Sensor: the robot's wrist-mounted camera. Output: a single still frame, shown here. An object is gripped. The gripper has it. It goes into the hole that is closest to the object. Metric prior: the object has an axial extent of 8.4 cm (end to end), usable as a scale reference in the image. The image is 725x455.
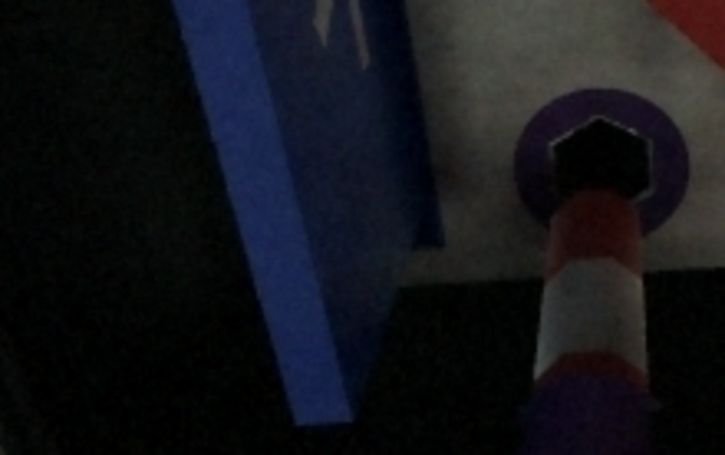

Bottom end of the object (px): (597, 205)
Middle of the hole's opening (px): (602, 170)
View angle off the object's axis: 28°
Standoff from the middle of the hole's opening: 3 mm
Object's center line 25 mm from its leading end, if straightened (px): (597, 276)
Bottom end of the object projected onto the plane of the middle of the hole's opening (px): (597, 197)
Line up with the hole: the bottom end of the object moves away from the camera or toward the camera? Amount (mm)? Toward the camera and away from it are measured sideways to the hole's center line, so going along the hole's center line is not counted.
6 mm toward
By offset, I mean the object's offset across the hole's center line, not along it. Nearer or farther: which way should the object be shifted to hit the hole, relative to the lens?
Nearer
